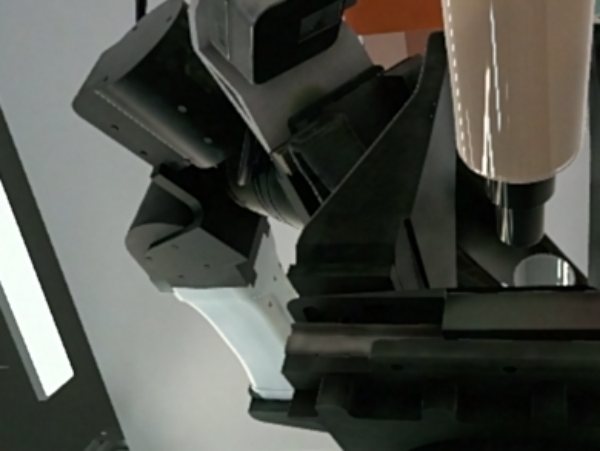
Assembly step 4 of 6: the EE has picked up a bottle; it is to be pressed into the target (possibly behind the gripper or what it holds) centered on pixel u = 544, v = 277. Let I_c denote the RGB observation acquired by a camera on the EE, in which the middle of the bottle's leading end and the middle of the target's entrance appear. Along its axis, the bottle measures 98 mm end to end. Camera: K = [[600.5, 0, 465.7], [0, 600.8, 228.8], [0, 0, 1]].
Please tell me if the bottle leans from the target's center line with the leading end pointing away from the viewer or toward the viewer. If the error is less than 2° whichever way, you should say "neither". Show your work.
If it were straight, the bottle would be seen about 43° from end-on
It's seen about 44° from end-on
Its back end leans 44 - 43 = 1° away from the viewer, so its leading end points toward the viewer
Answer: neither

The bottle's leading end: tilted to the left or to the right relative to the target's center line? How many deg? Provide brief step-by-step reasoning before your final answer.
Leading end at (520, 231)
50 mm back along its center line: (519, 109)
If it were straight, that would be at (521, 111)
The difference has a component of 1.9 px to the left
At about 3.53 px/mm, that's 1.9 / 3.53 = 0.5 mm
Its back end leans asin(0.5 / 50) = 1° that way, so its leading end points to the right
Answer: right, 1°

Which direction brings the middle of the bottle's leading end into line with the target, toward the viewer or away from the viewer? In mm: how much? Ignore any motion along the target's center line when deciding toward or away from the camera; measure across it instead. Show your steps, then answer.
Leading end at (520, 231), target at (544, 277)
Gap along the axis ≈ 25.5 mm
Pushed straight in, it lands at (520, 278)
Its miss has a component of 2.1 px toward the viewer
Scale that way ≈ 2.09 px/mm
Offset = 2.1 / 2.09 = 1.0 mm
Answer: away, 1.0 mm
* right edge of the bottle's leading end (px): (544, 232)
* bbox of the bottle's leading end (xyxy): [497, 215, 544, 249]
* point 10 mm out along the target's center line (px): (544, 259)
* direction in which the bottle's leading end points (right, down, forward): [0.07, 0.70, 0.71]
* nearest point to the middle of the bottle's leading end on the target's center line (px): (546, 230)
